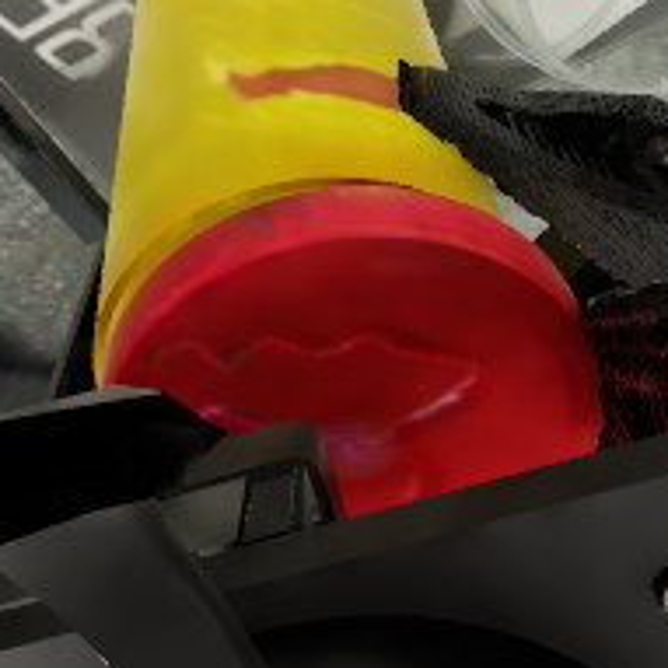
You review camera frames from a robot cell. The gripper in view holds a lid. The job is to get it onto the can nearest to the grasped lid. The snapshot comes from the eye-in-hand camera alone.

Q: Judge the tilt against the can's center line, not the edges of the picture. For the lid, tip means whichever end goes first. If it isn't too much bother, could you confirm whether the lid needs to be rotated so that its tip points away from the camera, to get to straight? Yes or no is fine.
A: No
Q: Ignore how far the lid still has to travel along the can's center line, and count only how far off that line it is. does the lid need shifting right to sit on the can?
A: no
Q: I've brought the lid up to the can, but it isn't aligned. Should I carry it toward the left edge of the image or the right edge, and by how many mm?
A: The left edge, 4 mm
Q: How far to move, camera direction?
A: 2 mm toward the camera.
